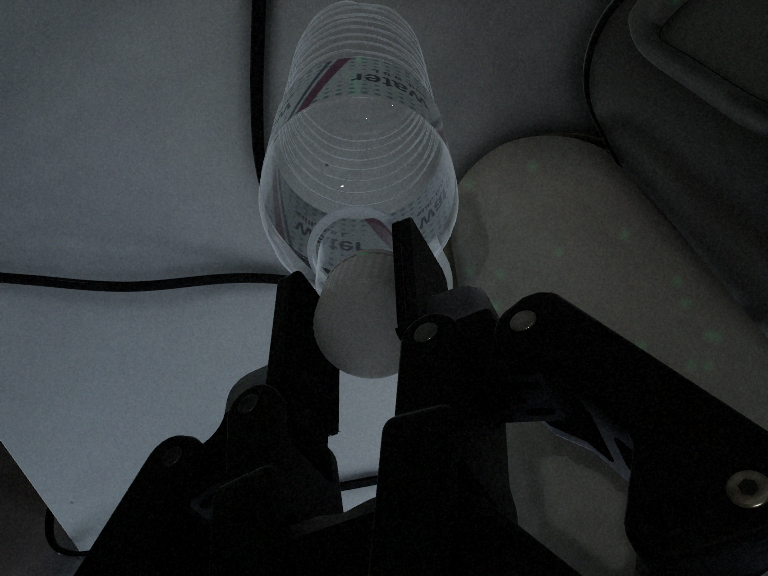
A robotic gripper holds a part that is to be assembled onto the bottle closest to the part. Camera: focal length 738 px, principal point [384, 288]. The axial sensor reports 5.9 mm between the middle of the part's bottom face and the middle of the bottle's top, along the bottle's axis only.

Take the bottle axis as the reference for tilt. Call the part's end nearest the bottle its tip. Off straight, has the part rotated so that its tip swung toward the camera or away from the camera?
Away from the camera
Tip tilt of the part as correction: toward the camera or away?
As correction, the tip should be tilted 9° toward the camera.
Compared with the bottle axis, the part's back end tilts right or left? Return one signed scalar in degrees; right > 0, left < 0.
-7
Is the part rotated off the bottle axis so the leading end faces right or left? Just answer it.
Right
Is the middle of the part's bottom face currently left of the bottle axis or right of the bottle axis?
Right
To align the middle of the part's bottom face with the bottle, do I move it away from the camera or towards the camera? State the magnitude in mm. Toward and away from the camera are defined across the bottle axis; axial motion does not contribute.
Towards, 0.2 mm
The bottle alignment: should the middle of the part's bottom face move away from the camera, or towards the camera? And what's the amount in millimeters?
Towards, 0.2 mm
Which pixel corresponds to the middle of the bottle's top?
[357, 285]
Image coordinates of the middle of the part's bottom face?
[376, 298]
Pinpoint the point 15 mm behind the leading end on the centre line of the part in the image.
[370, 325]
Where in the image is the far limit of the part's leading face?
[375, 345]
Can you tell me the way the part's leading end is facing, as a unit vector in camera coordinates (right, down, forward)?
[0.09, -0.41, 0.91]
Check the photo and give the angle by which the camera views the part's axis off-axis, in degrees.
26 deg
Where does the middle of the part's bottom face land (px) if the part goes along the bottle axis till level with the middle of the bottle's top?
[375, 285]
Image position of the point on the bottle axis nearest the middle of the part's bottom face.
[357, 298]
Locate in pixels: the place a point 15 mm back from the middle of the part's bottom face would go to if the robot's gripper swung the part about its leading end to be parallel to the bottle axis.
[377, 334]
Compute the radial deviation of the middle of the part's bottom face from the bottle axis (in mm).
4.8 mm
